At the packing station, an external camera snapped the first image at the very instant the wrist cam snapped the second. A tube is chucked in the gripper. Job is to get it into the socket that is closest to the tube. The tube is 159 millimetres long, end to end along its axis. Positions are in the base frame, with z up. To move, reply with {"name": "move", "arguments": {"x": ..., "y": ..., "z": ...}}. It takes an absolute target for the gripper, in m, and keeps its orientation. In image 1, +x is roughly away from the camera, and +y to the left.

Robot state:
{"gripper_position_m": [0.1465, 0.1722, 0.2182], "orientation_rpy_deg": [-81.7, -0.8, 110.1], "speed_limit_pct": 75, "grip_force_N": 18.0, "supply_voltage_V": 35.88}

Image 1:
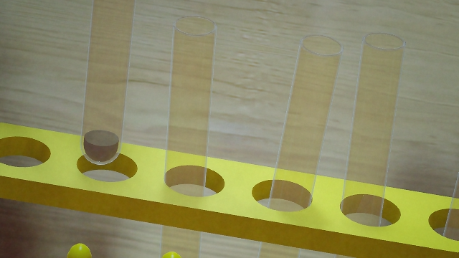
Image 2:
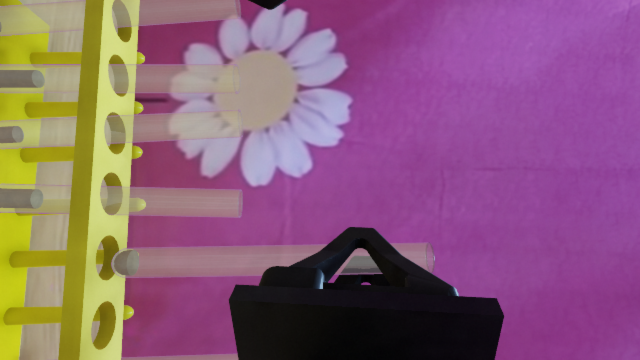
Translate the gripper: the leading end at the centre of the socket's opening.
{"name": "move", "arguments": {"x": 0.1473, "y": 0.1691, "z": 0.2162}}
